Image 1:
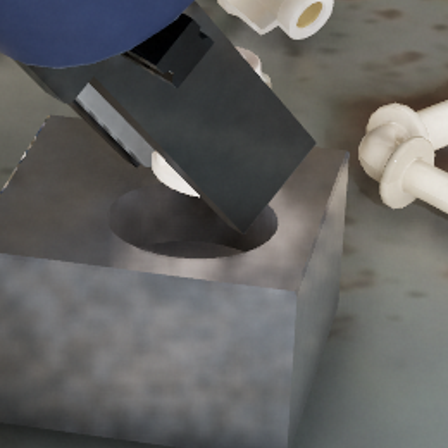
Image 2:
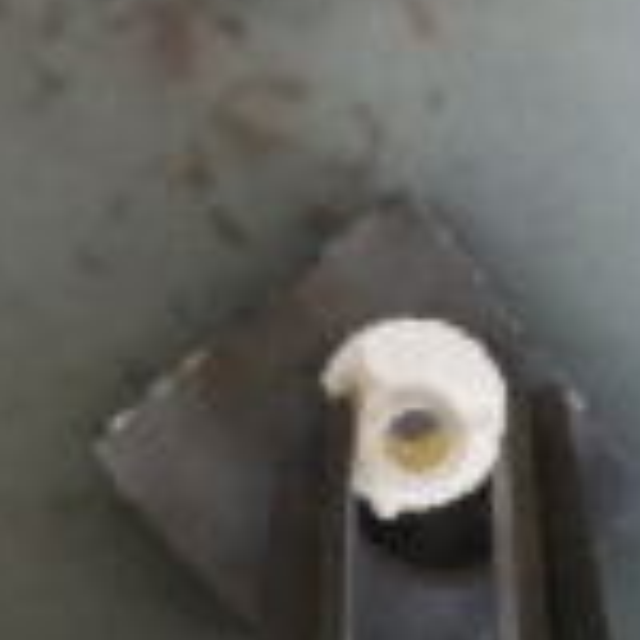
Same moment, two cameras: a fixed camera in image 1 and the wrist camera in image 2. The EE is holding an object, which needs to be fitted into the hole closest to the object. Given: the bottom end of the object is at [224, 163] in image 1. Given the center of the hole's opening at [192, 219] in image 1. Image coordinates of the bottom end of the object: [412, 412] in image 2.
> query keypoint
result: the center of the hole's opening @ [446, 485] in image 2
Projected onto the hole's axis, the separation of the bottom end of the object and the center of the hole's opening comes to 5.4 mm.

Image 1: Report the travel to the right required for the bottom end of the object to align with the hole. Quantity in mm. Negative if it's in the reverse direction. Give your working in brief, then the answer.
Leading end at [224, 163], hole at [192, 219]
Gap along the axis ≈ 5.4 mm
Pushed straight in, it lands at [223, 193]
Its miss has a component of 29.5 px to the right
Scale that way ≈ 6.13 px/mm
Offset = 29.5 / 6.13 = 4.8 mm
Answer: -4.8
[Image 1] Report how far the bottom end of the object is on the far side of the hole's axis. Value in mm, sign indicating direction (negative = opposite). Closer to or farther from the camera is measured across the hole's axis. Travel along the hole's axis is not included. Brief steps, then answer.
Leading end at [224, 163], hole at [192, 219]
Gap along the axis ≈ 5.4 mm
Pushed straight in, it lands at [223, 193]
Its miss has a component of 27.3 px further from the camera
Scale that way ≈ 2.73 px/mm
Offset = 27.3 / 2.73 = 10.0 mm
Answer: 10.0
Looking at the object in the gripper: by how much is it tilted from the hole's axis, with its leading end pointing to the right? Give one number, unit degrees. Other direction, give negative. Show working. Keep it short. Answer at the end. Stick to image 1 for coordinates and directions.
Leading end at [224, 163]
10 mm back along its center line: [223, 109]
If it were straight, that would be at [227, 107]
The difference has a component of 4.2 px to the left
At about 6.17 px/mm, that's 4.2 / 6.17 = 0.7 mm
Its back end leans asin(0.7 / 10) = 4° that way, so its leading end points to the right
Answer: 4
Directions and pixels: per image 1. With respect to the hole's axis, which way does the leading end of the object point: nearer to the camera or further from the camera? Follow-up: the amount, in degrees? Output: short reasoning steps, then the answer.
If it were straight, the object would be seen about 64° from end-on
It's seen about 61° from end-on
Its back end leans 64 - 61 = 3° nearer to the camera, so its leading end points further from the camera
Answer: 3° further
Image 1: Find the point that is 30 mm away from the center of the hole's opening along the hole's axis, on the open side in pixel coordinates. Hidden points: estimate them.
[199, 47]
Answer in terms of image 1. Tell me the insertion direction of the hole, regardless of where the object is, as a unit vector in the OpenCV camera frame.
[-0.04, 0.88, 0.47]
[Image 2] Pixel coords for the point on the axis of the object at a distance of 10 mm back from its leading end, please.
[414, 428]
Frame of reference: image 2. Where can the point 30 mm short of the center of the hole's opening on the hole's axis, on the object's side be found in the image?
[457, 524]
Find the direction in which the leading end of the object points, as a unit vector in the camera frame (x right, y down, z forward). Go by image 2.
[-0.14, -0.25, 0.96]
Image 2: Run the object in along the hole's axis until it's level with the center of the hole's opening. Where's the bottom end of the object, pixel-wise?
[412, 409]
